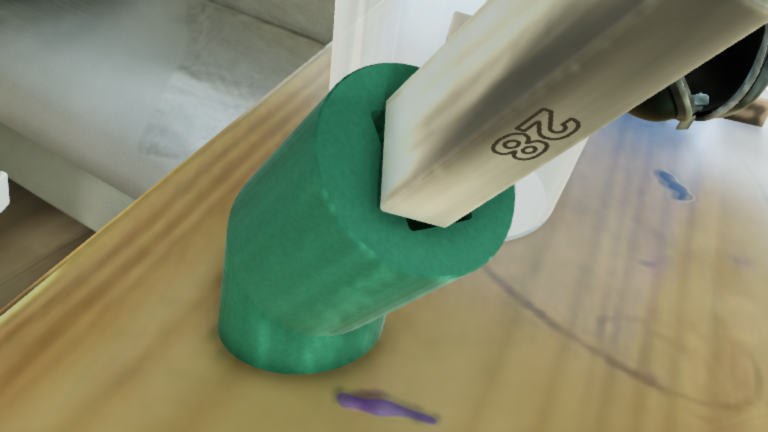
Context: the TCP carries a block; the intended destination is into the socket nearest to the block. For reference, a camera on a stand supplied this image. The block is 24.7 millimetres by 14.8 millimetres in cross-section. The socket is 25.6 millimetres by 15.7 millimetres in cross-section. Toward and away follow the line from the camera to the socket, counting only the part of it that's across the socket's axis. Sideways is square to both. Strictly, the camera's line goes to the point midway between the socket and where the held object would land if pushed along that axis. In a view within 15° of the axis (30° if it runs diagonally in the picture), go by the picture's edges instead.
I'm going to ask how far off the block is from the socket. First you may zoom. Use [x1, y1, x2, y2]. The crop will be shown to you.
[220, 0, 630, 410]
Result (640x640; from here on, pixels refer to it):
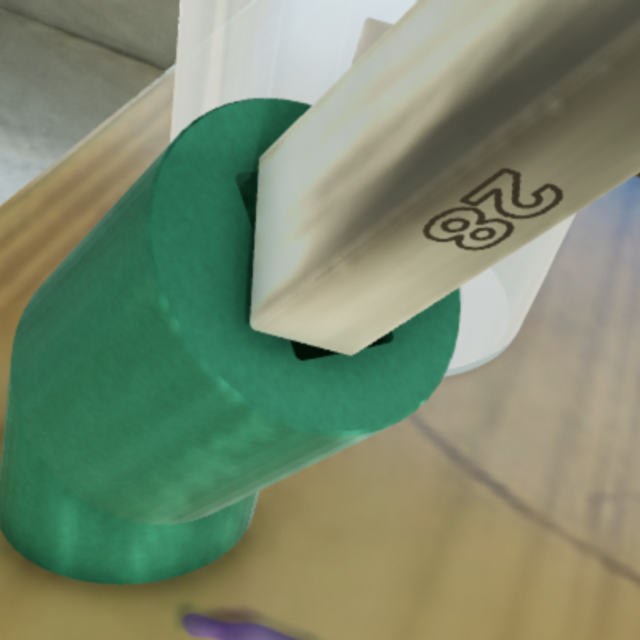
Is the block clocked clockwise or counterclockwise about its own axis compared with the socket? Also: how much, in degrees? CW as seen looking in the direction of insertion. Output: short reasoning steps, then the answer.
Across its leading end, its midline runs from [252, 240] to [354, 271]
Matched to the socket, that would run from [255, 263] to [350, 249]
So it's rolled about 24° clockwise
So: Clockwise, 24°
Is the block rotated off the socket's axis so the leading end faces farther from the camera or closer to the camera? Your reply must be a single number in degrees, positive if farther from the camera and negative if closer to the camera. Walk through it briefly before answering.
If it were straight, the block would be seen about 39° from end-on
It's seen about 40° from end-on
Its back end leans 40 - 39 = 1° farther from the camera, so its leading end points closer to the camera
So: -1
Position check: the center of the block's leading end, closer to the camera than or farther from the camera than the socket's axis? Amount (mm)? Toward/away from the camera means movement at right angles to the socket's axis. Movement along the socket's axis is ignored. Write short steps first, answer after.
Leading end at [304, 256], socket at [315, 258]
Gap along the axis ≈ 1.4 mm
Pushed straight in, it lands at [298, 260]
Its miss has a component of 14.8 px closer to the camera
Scale that way ≈ 6.09 px/mm
Offset = 14.8 / 6.09 = 2.4 mm
So: Closer, 2.4 mm
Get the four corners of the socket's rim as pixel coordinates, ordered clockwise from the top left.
[233, 173], [331, 163], [395, 341], [297, 362]
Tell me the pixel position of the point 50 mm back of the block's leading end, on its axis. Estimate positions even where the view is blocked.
[570, 41]
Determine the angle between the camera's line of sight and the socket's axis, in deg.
40°
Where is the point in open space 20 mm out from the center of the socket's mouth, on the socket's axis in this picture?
[404, 191]
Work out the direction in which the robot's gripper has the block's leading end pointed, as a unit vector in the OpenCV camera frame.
[-0.46, 0.35, 0.81]
